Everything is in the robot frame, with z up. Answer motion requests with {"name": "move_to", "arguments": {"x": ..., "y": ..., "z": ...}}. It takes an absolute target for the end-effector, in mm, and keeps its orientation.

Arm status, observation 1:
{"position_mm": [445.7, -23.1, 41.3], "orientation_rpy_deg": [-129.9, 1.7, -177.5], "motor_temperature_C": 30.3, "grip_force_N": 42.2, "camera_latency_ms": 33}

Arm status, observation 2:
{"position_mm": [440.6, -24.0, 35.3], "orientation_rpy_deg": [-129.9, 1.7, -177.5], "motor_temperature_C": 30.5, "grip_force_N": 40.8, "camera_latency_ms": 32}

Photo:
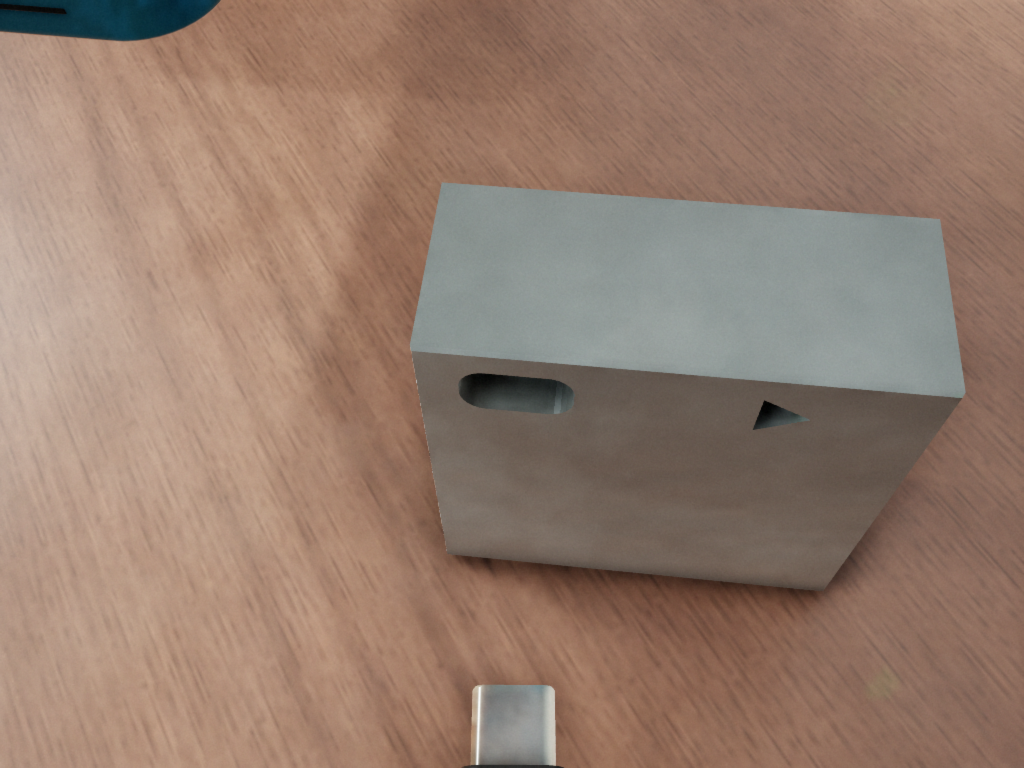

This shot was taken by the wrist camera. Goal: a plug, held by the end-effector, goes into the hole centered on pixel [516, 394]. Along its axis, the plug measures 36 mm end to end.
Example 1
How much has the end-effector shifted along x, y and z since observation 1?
[-5.1, -0.9, -6.0]
